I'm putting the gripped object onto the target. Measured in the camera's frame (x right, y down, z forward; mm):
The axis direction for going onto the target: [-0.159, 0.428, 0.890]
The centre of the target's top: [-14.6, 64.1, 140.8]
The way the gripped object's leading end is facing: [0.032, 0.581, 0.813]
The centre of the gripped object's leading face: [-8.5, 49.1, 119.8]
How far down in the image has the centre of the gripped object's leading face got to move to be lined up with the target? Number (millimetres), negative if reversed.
4.4
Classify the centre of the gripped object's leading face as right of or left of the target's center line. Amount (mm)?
Right, 2.0 mm
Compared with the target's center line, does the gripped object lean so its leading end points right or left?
Right
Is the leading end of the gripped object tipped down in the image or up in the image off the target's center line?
Down
